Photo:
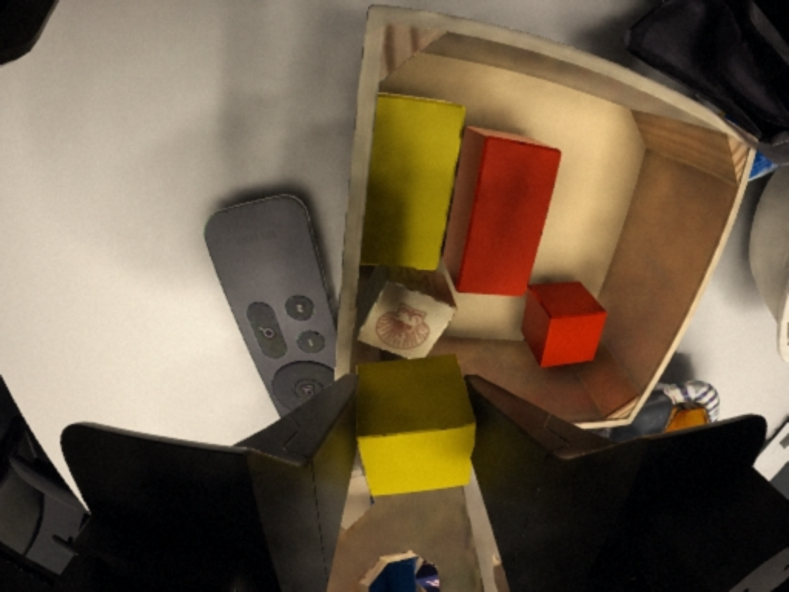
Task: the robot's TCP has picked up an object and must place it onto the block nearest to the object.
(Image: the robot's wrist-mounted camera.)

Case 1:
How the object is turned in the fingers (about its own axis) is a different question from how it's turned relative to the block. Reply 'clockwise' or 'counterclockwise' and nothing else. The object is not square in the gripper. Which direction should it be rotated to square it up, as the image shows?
clockwise
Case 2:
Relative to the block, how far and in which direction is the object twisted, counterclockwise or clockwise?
It's twisted 31° counterclockwise.
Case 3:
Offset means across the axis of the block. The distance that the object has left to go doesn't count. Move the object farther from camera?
No
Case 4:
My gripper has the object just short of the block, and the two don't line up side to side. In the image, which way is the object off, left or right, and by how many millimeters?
Left, 2.3 mm
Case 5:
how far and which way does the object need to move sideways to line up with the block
2.3 mm right
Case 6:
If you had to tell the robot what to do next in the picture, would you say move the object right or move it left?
I'd say move it right.
